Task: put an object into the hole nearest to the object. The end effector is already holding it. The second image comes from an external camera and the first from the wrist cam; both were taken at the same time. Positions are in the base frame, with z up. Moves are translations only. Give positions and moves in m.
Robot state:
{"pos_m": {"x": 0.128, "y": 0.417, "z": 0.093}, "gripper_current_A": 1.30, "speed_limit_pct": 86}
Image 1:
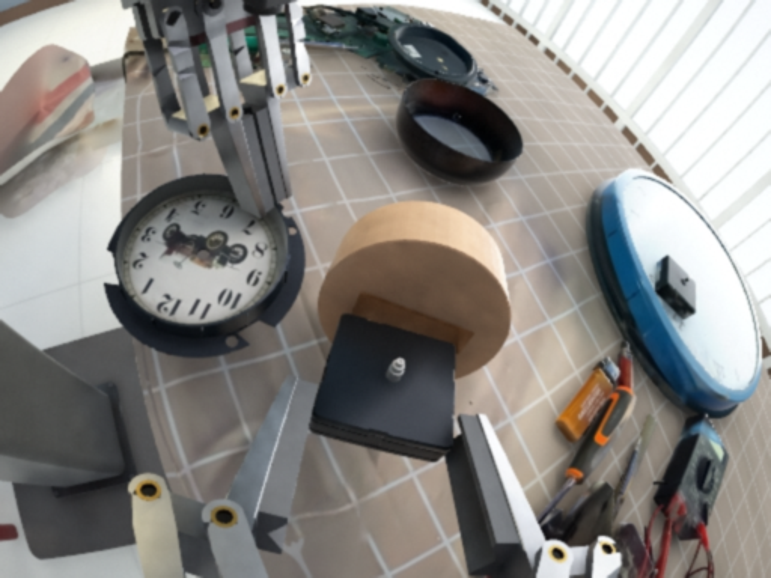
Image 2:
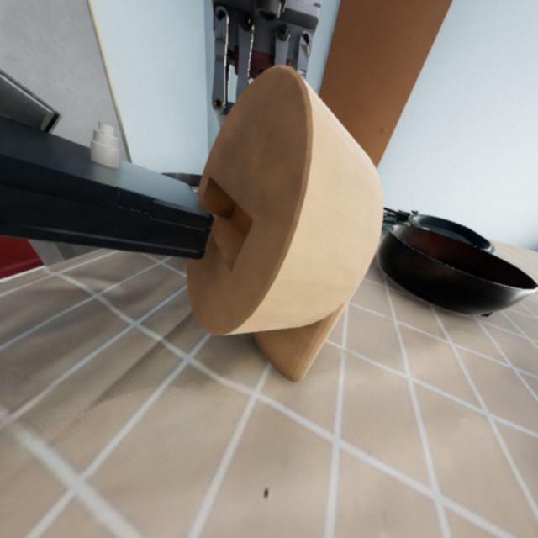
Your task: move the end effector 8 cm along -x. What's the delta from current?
{"x": -0.080, "y": 0.000, "z": 0.000}

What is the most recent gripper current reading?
1.30 A
